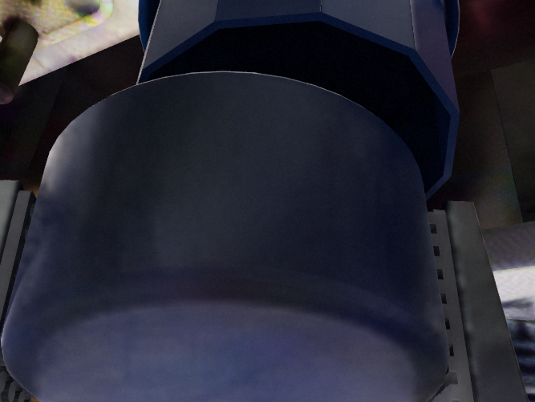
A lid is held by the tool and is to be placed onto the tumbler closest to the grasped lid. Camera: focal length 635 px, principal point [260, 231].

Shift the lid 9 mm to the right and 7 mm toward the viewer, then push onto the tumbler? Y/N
No. Tilt the lid's rear end 3° to the left and 3° toward the viewer, pivoting on its leading end. Then make that move, and guide it straight on.
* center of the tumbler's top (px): [289, 154]
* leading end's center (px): [235, 208]
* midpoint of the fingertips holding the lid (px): [234, 209]
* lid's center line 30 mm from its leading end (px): [227, 366]
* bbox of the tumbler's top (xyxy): [124, 11, 457, 248]
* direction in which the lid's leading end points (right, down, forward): [0.02, -0.83, 0.55]
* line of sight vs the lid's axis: 54°
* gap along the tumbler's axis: 8 mm
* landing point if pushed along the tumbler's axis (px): [239, 174]
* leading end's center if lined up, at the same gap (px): [286, 189]
